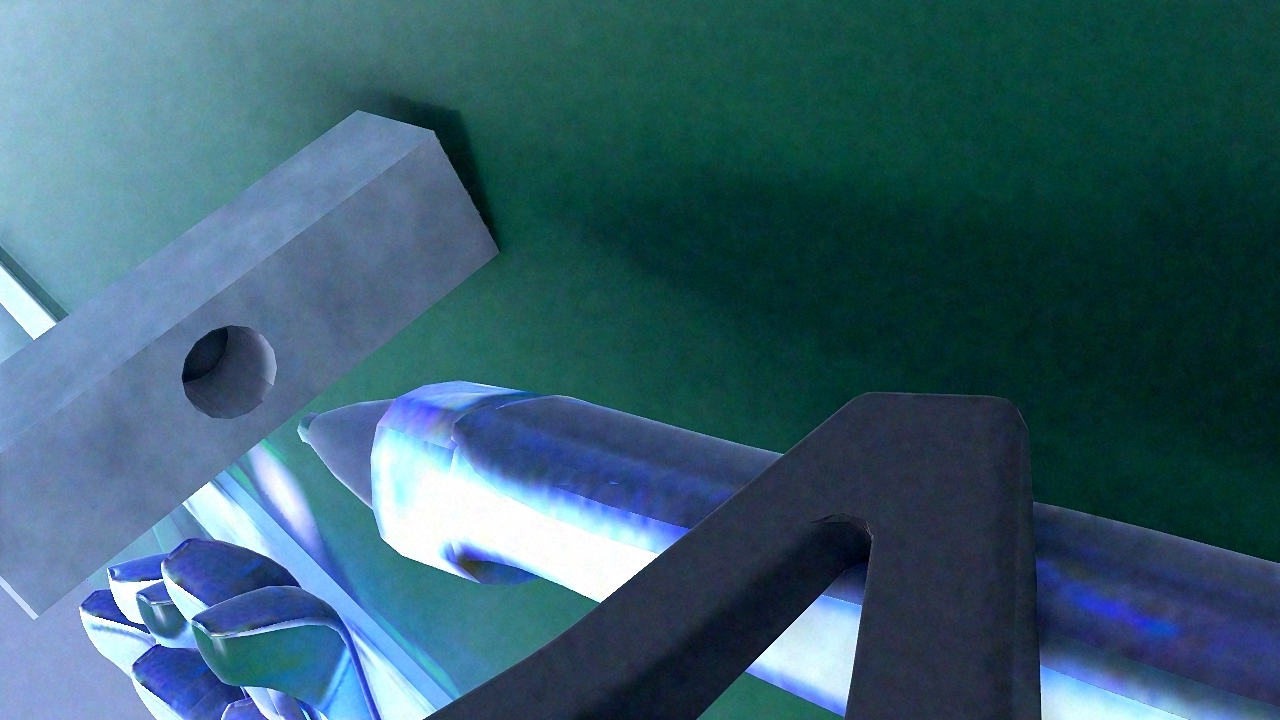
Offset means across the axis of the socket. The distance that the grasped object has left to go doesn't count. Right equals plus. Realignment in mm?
-1.7 mm
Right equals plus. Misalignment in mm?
1.7 mm
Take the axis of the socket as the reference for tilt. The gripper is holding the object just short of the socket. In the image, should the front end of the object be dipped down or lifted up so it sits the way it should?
up
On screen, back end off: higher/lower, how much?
Higher, 7°
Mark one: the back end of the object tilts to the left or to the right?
right
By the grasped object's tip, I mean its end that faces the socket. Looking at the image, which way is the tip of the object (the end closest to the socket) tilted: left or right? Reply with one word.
left
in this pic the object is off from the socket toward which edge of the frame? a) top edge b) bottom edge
b
